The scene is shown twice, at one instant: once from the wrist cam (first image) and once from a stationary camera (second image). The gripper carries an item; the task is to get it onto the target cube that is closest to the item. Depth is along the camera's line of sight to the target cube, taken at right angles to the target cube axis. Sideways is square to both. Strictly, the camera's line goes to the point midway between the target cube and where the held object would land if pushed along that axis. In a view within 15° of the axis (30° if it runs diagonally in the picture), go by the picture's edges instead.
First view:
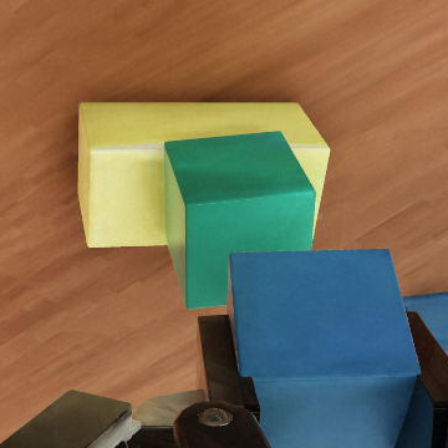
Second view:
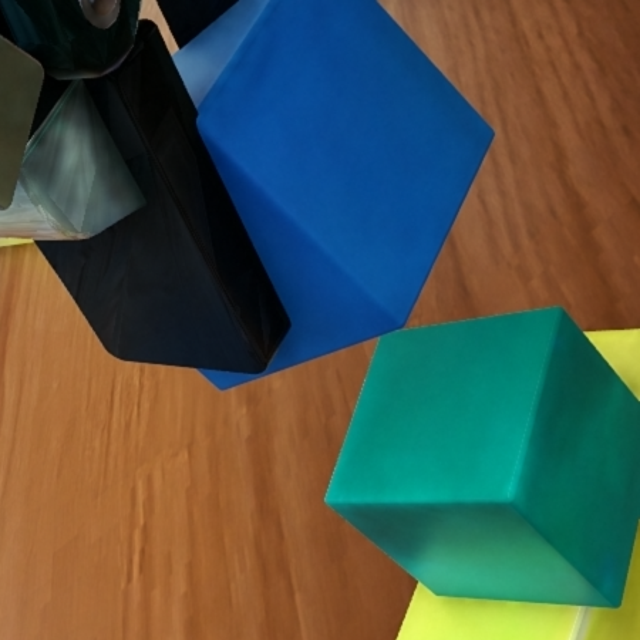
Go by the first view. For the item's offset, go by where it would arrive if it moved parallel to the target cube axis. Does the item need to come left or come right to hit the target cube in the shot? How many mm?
Left, 5 mm
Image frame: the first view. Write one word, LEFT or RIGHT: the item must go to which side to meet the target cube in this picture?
LEFT
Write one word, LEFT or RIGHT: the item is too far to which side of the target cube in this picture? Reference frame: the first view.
RIGHT
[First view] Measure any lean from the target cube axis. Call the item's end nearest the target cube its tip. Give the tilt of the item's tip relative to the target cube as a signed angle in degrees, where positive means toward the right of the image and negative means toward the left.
+12°
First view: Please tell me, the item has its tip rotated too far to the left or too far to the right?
Too far to the right.
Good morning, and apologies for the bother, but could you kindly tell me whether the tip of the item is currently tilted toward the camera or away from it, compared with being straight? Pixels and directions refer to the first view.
Toward
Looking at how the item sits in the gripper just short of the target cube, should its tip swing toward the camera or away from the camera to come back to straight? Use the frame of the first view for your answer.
Its tip should swing 7° away from the camera.
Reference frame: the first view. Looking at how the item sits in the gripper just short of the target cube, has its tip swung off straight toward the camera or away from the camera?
Its tip has swung 7° toward the camera.
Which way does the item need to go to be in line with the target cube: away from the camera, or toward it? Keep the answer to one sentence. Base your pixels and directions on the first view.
It needs to go away from the camera.
